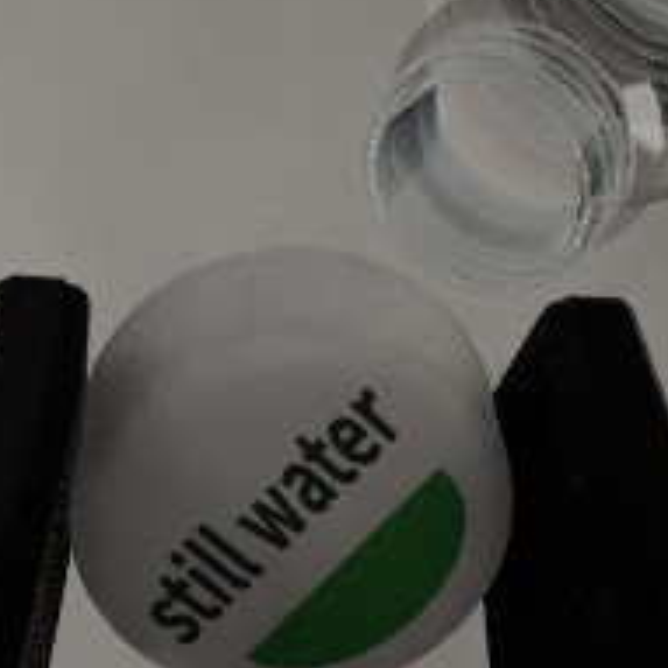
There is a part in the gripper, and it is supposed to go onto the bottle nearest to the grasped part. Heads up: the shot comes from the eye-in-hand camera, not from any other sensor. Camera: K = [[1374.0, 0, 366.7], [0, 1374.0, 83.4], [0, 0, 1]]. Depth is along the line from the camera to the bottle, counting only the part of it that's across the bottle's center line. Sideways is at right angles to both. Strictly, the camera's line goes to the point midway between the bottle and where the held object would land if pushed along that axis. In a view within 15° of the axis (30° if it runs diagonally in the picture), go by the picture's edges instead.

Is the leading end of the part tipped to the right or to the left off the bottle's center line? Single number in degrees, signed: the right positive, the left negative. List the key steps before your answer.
Leading end at [289, 427]
10 mm back along its center line: [292, 511]
If it were straight, that would be at [226, 503]
The difference has a component of 55.5 px to the right
At about 14.41 px/mm, that's 55.5 / 14.41 = 3.9 mm
Its tail end leans asin(3.9 / 10) = 23° that way, so its leading end points to the left
Answer: -23

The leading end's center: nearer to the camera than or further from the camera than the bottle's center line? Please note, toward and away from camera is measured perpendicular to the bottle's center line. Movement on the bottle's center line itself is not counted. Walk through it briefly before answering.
Leading end at [289, 427], bottle at [472, 186]
Gap along the axis ≈ 42.0 mm
Pushed straight on, it lands at [468, 208]
Its miss has a component of 19.9 px further from the camera
Scale that way ≈ 8.39 px/mm
Offset = 19.9 / 8.39 = 2.4 mm
Answer: Further
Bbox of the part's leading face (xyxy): [82, 245, 492, 592]
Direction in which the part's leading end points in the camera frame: [-0.08, -0.35, 0.93]
